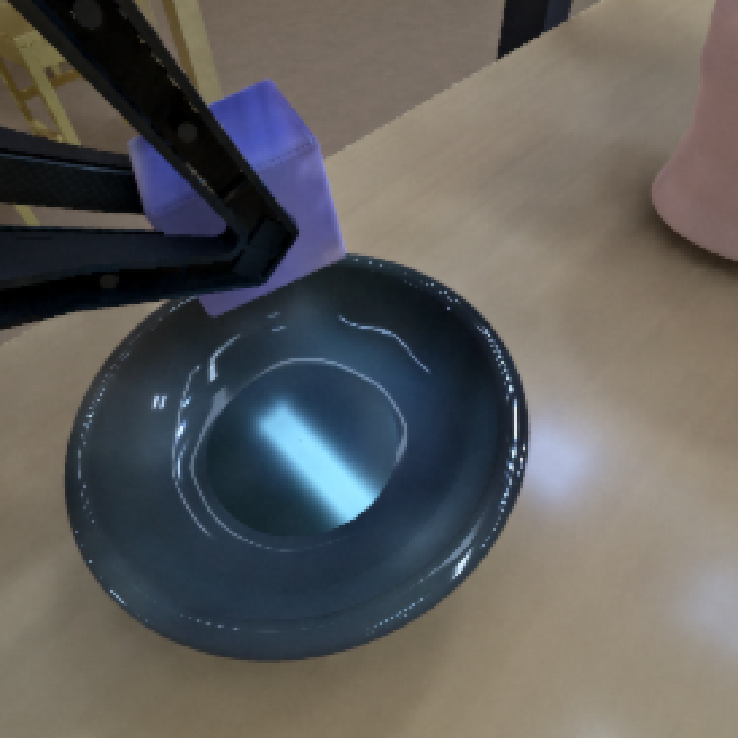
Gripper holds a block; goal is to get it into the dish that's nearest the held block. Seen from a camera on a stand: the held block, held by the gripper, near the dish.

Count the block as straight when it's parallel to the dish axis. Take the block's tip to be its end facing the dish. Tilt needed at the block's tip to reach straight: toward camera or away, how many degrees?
Toward, 3°
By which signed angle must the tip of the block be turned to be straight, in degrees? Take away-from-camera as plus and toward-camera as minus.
-3°
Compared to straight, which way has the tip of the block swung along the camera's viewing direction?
Away from the camera
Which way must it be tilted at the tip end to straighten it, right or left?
left
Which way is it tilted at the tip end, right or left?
right
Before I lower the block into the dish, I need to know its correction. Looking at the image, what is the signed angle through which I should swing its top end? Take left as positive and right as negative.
-7°
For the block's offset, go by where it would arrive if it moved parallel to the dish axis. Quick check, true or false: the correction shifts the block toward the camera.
True
